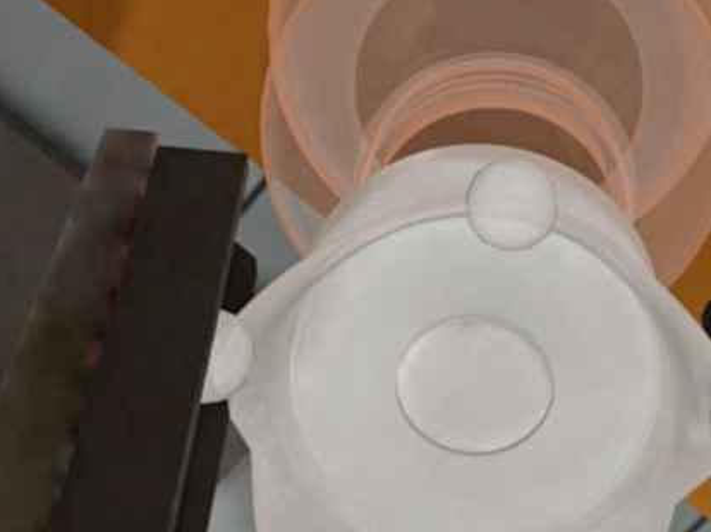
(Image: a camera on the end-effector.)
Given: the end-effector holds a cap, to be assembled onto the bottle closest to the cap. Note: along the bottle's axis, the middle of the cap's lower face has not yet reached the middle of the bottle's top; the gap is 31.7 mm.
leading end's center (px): [477, 316]
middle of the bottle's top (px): [491, 222]
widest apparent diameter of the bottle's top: 277 px
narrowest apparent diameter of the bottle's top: 252 px
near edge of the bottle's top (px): [498, 89]
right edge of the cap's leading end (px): [658, 325]
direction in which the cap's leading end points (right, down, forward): [0.01, -0.23, 0.97]
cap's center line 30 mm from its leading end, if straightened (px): [467, 487]
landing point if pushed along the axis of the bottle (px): [484, 203]

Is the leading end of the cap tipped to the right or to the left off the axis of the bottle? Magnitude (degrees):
left, 1°

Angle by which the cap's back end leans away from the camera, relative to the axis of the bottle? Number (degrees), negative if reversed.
-1

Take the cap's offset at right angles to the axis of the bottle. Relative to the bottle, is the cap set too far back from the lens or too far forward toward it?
Too far forward toward the lens, 2.7 mm.

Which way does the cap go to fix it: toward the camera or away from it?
Away from the camera, 2.7 mm.

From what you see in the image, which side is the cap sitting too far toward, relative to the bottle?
The left
